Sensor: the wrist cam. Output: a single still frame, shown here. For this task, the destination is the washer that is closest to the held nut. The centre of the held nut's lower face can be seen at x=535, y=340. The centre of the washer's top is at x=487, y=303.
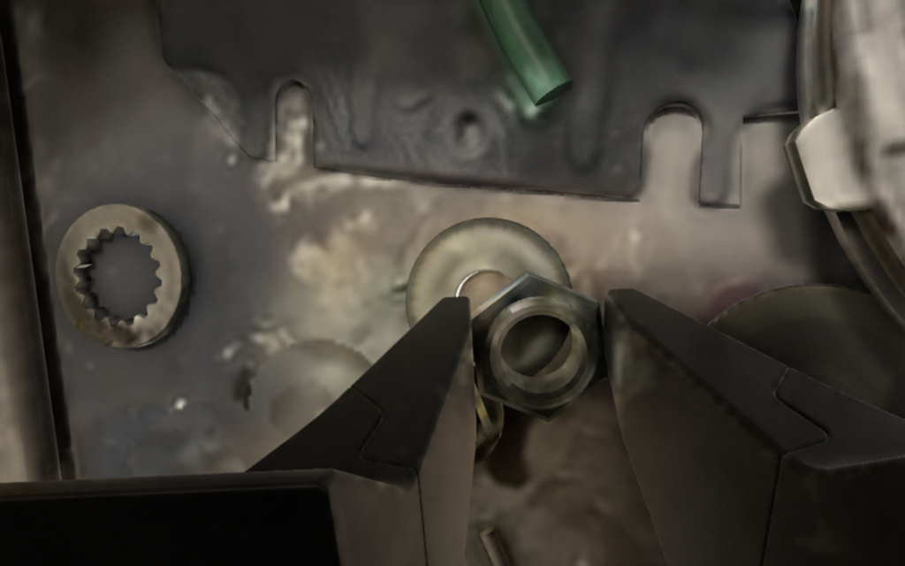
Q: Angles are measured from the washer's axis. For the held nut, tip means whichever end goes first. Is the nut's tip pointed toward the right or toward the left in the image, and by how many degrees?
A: Toward the left, 11°
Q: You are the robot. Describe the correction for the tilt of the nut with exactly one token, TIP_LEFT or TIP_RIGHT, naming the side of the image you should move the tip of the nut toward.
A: TIP_RIGHT
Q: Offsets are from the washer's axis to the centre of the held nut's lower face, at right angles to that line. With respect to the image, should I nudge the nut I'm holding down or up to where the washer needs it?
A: up
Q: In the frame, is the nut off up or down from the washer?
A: down
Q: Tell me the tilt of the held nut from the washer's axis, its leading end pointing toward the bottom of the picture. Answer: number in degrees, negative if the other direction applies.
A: -3
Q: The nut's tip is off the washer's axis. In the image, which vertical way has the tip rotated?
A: Up
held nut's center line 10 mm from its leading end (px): x=541, y=354
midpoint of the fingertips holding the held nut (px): x=525, y=326
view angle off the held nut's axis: 13°
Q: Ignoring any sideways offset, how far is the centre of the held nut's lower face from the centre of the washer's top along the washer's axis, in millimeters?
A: Hard to tell from nearly end-on: probably 0 to 11 mm. A look from the side would help.
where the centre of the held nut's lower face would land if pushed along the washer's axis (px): x=538, y=336
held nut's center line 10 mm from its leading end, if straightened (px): x=527, y=350
